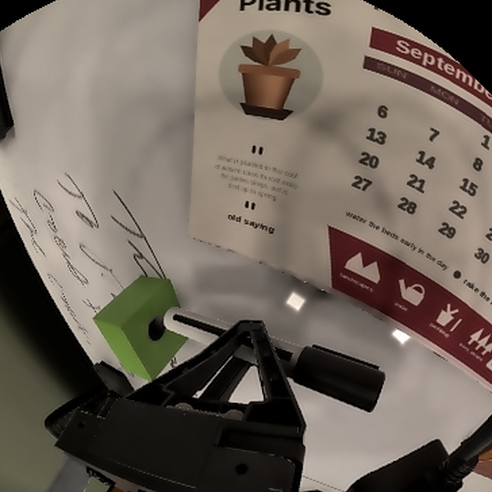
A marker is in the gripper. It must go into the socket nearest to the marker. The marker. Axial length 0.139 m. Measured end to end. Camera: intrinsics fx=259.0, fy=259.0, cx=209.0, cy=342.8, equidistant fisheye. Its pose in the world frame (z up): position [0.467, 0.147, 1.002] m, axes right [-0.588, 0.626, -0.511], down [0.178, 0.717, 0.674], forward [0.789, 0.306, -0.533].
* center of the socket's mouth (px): x=156, y=329
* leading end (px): x=171, y=318
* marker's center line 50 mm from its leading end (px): x=227, y=337
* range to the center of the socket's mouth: 19.2 cm
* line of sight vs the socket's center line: 48°
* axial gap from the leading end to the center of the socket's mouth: 11.5 mm
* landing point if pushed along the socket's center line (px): x=160, y=315
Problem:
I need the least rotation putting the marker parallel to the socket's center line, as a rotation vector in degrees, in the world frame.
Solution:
[-4, -7, -3]
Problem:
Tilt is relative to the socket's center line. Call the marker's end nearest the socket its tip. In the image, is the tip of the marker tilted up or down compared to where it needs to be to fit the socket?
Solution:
up
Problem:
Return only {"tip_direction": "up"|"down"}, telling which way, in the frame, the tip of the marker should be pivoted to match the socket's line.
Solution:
{"tip_direction": "down"}
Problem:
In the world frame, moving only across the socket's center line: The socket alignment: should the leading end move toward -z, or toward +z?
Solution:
+z
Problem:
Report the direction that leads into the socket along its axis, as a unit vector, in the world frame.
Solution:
[0.85, -0.53, 0.00]
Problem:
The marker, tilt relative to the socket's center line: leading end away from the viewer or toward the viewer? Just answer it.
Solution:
away
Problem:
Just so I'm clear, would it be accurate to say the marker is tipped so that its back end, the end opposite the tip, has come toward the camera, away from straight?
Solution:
Yes
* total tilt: 8°
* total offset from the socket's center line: 10.3 mm
